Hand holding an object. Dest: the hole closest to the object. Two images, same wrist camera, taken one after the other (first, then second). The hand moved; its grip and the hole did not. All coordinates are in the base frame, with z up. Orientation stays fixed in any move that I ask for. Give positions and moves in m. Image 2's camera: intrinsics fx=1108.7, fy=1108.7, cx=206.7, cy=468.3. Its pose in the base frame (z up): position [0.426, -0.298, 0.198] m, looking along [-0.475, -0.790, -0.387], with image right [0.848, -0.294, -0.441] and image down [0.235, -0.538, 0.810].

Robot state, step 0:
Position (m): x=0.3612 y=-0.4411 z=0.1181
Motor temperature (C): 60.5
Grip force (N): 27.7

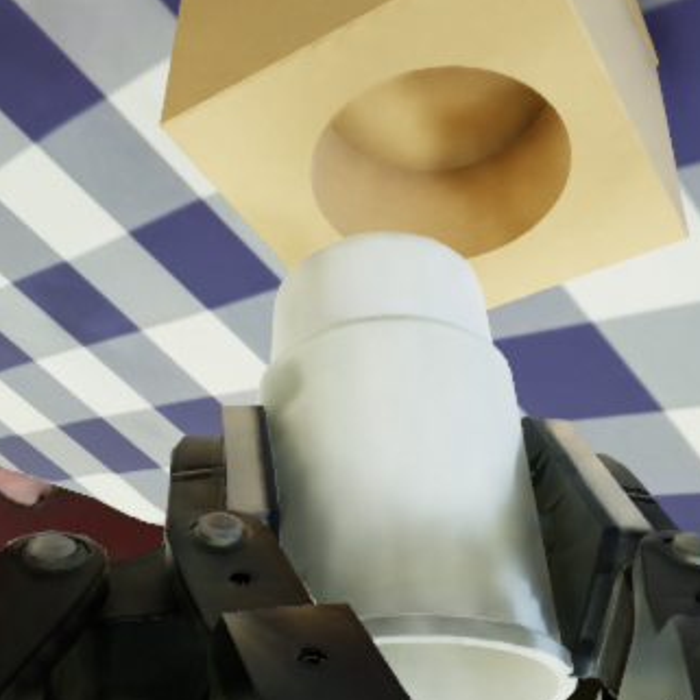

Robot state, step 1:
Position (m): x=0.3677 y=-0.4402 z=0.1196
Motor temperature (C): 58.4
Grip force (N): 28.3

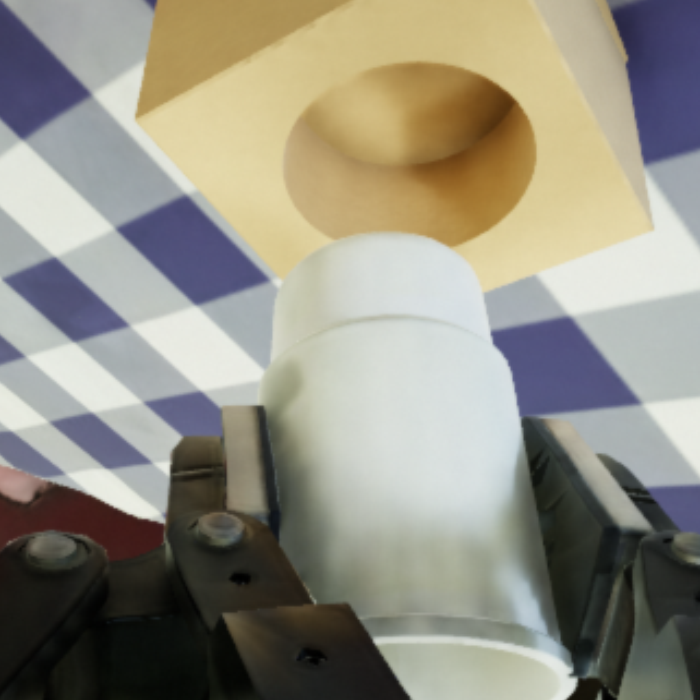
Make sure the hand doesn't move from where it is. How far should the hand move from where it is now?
x=0.0000 y=0.0000 z=0.0000
